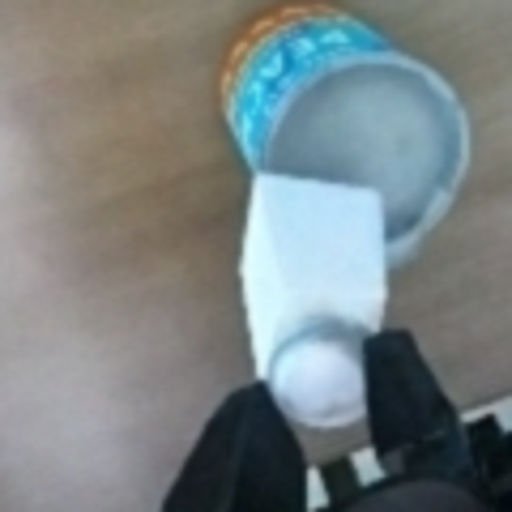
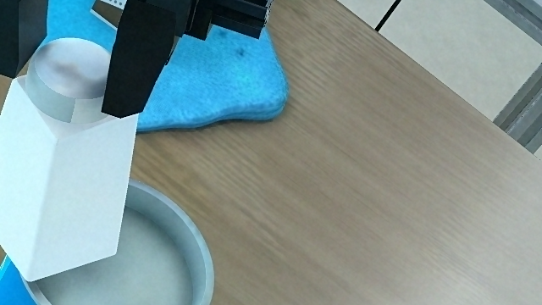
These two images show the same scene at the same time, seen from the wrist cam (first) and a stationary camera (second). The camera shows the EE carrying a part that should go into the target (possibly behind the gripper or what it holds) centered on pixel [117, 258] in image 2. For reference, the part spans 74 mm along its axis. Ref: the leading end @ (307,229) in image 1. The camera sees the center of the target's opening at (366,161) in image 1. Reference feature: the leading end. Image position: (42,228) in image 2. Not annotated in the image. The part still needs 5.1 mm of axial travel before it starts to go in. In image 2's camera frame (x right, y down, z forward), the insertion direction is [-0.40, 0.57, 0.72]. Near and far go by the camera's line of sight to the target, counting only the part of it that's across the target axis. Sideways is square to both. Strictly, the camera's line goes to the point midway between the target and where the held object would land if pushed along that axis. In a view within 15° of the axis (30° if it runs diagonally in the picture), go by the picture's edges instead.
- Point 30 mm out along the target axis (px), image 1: (399,201)
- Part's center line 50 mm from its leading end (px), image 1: (323,325)
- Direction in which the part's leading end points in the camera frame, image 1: [-0.09, -0.44, 0.90]
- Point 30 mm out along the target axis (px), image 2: (149,207)
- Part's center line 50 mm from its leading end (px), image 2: (69,118)
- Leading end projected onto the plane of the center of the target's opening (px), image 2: (37,236)
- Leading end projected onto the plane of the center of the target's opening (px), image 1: (303,222)
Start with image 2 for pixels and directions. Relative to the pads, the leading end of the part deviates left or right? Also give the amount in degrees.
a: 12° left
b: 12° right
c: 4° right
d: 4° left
d
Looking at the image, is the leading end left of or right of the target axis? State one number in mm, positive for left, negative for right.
25.4
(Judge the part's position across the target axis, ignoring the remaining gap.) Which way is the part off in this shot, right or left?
It's off to the left.
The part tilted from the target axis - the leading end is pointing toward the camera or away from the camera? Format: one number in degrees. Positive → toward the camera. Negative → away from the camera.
2
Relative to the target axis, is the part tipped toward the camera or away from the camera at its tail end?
Away
